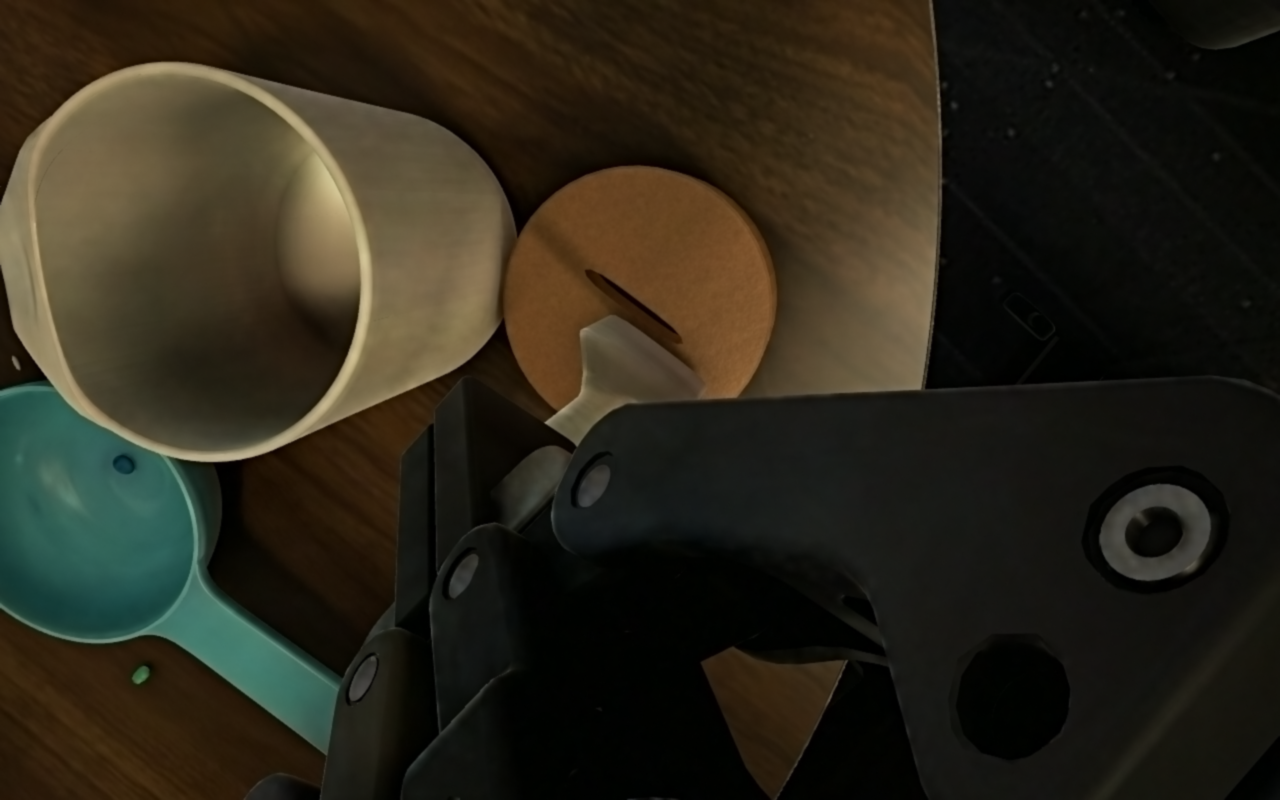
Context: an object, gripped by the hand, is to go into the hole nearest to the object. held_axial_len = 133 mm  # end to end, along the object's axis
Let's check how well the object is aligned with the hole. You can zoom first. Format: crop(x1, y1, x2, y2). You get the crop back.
crop(500, 170, 800, 470)
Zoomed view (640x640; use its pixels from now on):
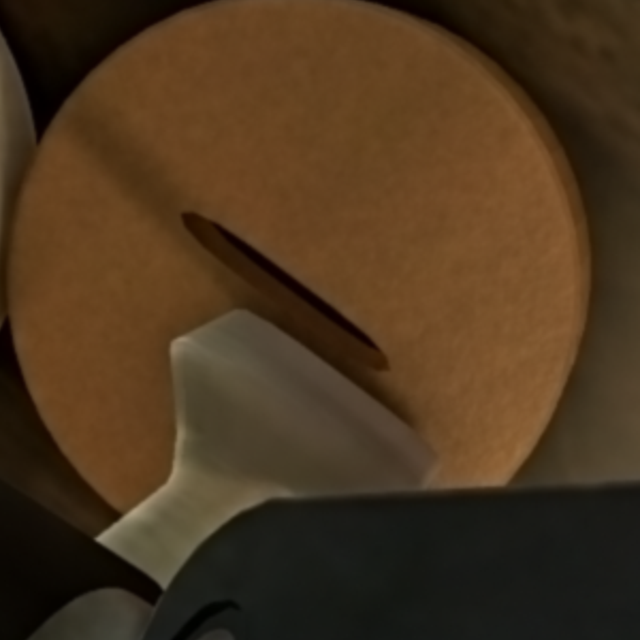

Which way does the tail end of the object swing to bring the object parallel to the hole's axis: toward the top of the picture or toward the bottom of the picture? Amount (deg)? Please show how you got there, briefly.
Leading end at (338, 387)
50 mm back along its center line: (248, 467)
If it were straight, that would be at (253, 460)
The difference has a component of 7.3 px toward the bottom of the picture
At about 10.15 px/mm, that's 7.3 / 10.15 = 0.7 mm
Its tail end leans asin(0.7 / 50) = 1° that way, so its leading end points toward the top of the picture
Answer: Up, 1 deg

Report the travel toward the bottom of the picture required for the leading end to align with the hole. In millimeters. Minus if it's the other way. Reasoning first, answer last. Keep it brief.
Leading end at (338, 387), hole at (285, 291)
Gap along the axis ≈ 5.3 mm
Pushed straight in, it lands at (345, 380)
Its miss has a component of 88.2 px toward the bottom of the picture
Scale that way ≈ 8.1 px/mm
Offset = 88.2 / 8.1 = 10.9 mm
Answer: -10.9

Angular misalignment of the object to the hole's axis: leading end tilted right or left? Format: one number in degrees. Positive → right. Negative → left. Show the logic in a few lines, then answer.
Leading end at (338, 387)
50 mm back along its center line: (248, 467)
If it were straight, that would be at (253, 460)
The difference has a component of 5.9 px left
At about 10.12 px/mm, that's 5.9 / 10.12 = 0.6 mm
Its tail end leans asin(0.6 / 50) = 1° that way, so its leading end points right
Answer: 1

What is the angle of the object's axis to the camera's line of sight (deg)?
14 deg

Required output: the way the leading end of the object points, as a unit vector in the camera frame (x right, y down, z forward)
[0.19, -0.21, 0.96]
